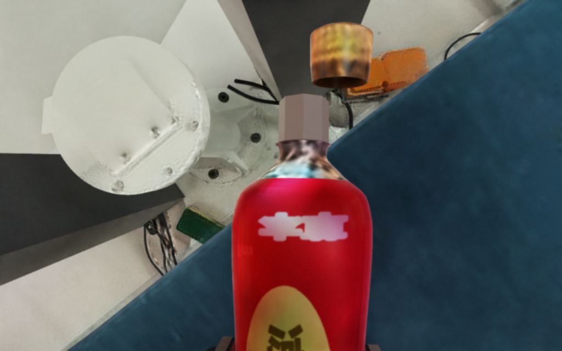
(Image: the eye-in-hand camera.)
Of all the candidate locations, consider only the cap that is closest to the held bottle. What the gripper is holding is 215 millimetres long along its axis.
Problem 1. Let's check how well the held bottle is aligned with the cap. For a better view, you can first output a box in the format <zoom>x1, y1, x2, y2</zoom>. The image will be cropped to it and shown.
<zoom>170, 20, 430, 280</zoom>
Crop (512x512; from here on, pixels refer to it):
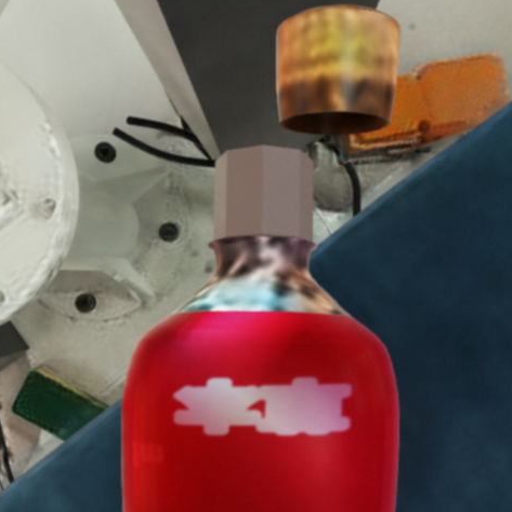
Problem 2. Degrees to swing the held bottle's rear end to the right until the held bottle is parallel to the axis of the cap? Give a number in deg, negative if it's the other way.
-1.2
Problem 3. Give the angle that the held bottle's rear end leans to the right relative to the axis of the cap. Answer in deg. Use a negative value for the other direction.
1.2
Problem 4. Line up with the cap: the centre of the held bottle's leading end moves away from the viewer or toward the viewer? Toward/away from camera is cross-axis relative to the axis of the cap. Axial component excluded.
Away
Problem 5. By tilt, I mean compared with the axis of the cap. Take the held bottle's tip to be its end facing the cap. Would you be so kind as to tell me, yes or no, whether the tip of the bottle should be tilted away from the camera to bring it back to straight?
No
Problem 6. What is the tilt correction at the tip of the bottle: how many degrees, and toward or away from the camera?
8.4° toward the camera
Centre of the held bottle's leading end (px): [263, 161]
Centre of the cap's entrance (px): [334, 123]
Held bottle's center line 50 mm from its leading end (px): [260, 356]
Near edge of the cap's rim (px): [337, 111]
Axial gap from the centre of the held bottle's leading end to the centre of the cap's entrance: 10.0 mm
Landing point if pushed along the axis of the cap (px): [265, 121]
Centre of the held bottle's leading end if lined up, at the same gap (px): [332, 163]
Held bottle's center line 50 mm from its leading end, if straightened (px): [257, 355]
